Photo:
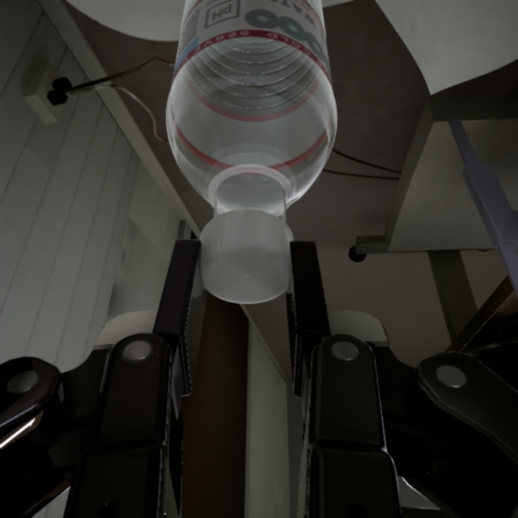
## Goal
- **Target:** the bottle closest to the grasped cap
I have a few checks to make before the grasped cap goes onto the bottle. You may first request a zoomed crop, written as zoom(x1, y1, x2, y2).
zoom(100, 110, 360, 370)
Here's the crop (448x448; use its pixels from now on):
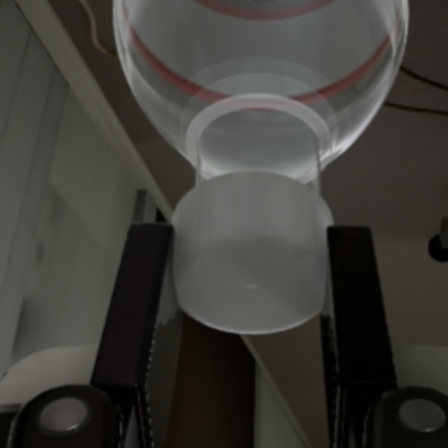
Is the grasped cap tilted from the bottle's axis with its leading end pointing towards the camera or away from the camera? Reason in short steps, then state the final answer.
If it were straight, the grasped cap would be seen about 55° from end-on
It's seen about 48° from end-on
Its tail end leans 55 - 48 = 7° towards the camera, so its leading end points away from the camera
Answer: away
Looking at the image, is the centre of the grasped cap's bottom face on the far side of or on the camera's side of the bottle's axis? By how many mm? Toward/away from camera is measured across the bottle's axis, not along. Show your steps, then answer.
Leading end at [252, 229], bottle at [258, 151]
Gap along the axis ≈ 23.7 mm
Pushed straight on, it lands at [255, 126]
Its miss has a component of 25.1 px towards the camera
Scale that way ≈ 3.53 px/mm
Offset = 25.1 / 3.53 = 7.1 mm
Answer: camera's side, 7.1 mm
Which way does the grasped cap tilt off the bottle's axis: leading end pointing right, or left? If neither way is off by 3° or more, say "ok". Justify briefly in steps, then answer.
Leading end at [252, 229]
10 mm back along its center line: [252, 275]
If it were straight, that would be at [251, 280]
The difference has a component of 0.8 px right
At about 6.16 px/mm, that's 0.8 / 6.16 = 0.1 mm
Its tail end leans asin(0.1 / 10) = 1° that way, so its leading end points left
Answer: ok
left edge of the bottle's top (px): [184, 149]
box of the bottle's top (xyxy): [185, 98, 332, 196]
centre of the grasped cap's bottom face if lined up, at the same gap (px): [256, 252]
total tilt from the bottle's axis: 7°
